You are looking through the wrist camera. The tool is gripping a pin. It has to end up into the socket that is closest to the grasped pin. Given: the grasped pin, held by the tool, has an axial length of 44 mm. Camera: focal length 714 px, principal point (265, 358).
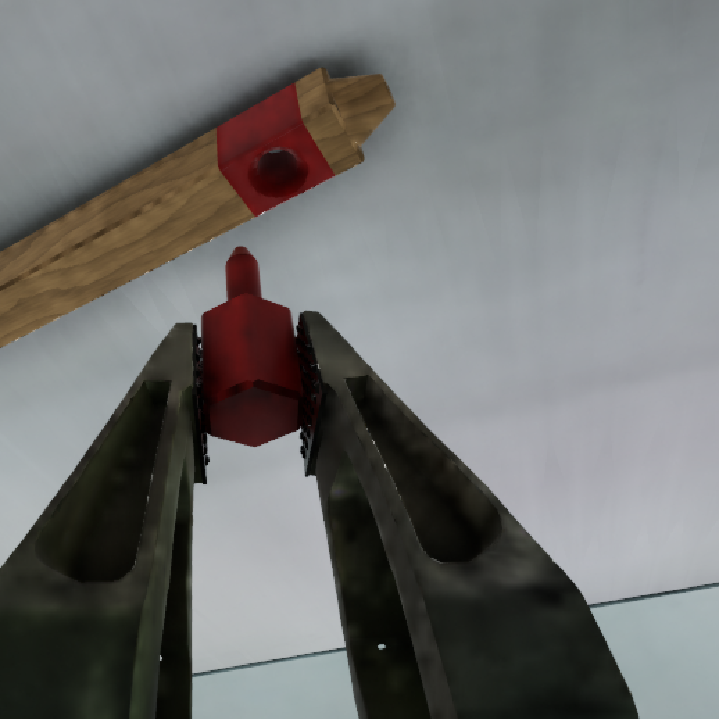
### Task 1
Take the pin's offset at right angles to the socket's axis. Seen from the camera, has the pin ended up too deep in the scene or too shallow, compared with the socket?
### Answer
Too deep
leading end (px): (240, 251)
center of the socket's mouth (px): (278, 173)
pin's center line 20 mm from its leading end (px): (246, 318)
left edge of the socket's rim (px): (250, 175)
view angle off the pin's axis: 40°
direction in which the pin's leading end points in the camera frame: [-0.07, -0.75, 0.66]
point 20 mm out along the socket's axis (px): (286, 234)
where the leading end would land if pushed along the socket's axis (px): (238, 215)
